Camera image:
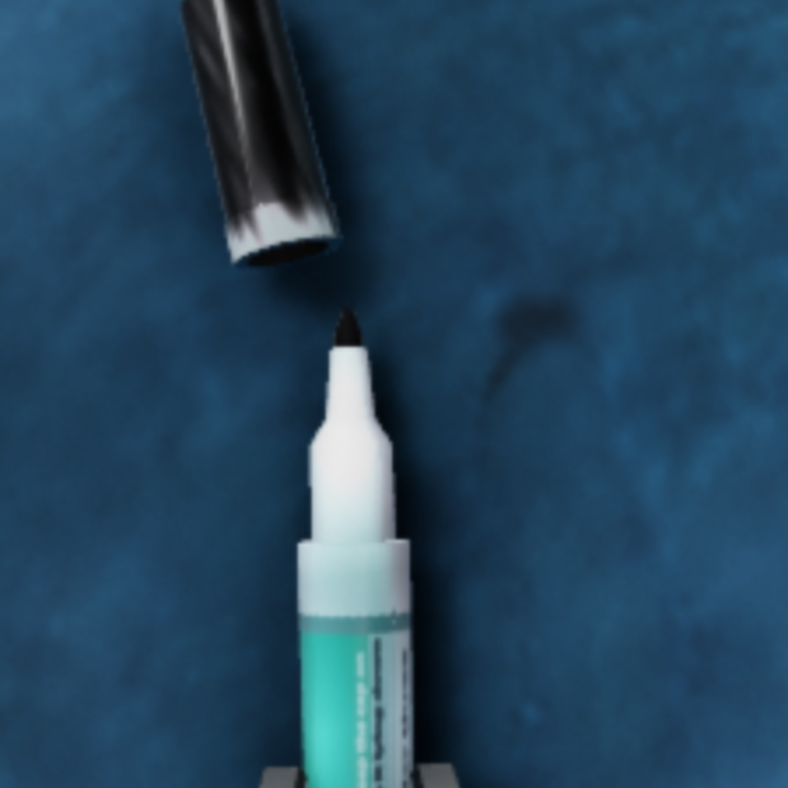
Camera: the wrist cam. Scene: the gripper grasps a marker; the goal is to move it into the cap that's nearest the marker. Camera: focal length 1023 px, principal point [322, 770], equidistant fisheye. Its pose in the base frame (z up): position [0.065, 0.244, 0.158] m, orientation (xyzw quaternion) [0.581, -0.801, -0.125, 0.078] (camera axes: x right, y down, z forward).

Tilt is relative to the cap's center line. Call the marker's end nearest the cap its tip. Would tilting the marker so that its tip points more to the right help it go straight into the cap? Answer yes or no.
no
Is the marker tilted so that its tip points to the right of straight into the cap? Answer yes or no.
yes
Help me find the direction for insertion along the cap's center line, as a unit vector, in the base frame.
[0.99, -0.10, 0.00]
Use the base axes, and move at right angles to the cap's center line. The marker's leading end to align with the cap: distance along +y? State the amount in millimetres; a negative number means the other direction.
6.5
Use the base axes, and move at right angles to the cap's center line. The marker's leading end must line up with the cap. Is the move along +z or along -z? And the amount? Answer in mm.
Hard to tell from this view: probably between 6.0 mm -z and 5.0 mm +z. I'd look again from closer, or from another side.
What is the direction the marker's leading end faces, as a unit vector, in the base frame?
[0.96, -0.29, -0.04]
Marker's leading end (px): [347, 309]
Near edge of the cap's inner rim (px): [284, 245]
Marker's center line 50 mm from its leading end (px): [355, 650]
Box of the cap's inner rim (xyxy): [245, 241, 330, 266]
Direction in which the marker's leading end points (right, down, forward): [-0.03, -0.97, -0.25]
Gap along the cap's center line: 10.1 mm
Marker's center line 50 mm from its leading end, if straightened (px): [418, 641]
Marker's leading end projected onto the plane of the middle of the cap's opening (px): [332, 244]
